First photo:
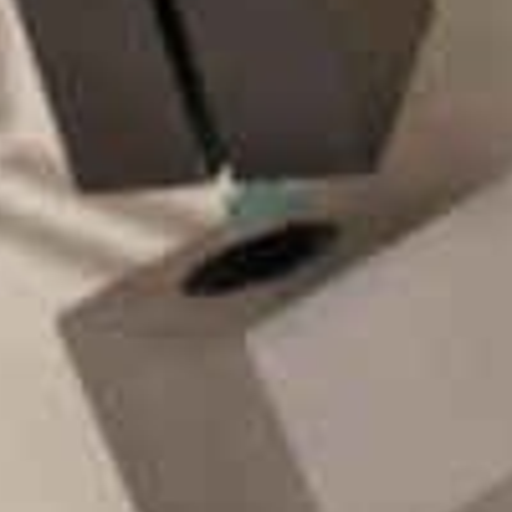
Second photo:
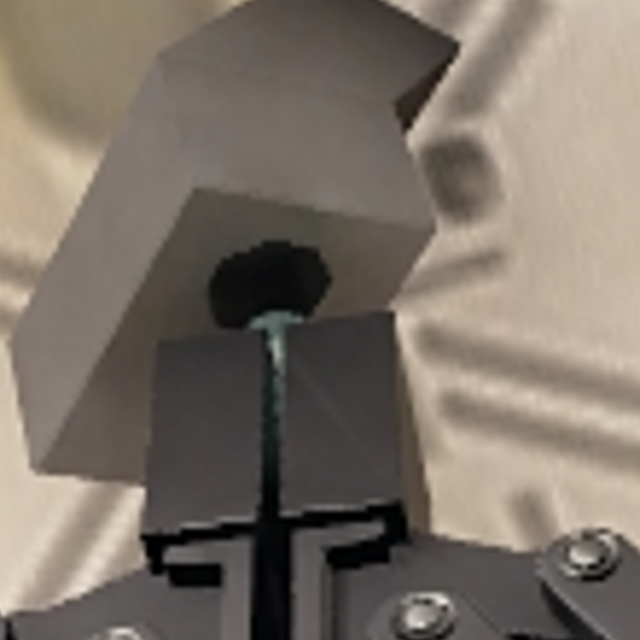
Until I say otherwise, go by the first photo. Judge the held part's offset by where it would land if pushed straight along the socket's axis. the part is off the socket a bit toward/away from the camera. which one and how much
away, 2.7 mm
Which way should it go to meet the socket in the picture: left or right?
Left
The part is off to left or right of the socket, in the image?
Right
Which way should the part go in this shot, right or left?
It should go left.
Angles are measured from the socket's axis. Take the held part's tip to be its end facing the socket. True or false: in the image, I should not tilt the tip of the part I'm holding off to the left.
True
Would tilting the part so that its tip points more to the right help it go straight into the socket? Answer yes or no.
yes
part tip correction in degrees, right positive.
8
